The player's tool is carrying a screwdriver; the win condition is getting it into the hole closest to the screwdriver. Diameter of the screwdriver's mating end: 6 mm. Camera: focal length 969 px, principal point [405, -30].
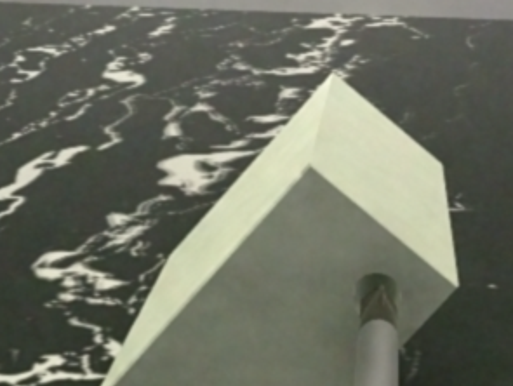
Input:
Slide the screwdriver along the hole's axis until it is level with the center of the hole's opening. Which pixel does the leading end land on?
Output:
[379, 283]

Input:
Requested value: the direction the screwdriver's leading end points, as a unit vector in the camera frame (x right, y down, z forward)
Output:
[-0.01, -0.13, 0.99]

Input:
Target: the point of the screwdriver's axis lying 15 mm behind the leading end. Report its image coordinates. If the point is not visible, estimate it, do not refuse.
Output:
[378, 334]

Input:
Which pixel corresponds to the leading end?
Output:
[379, 288]

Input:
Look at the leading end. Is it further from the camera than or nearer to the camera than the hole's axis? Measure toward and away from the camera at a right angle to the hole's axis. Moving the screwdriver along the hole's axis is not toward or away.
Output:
nearer

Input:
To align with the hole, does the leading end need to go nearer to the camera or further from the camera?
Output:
further

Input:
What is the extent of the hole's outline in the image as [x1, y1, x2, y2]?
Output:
[351, 273, 401, 320]

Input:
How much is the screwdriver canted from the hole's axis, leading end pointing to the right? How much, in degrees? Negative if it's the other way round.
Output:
0

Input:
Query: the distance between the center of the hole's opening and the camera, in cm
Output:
17.1 cm

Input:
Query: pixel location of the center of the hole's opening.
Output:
[376, 296]
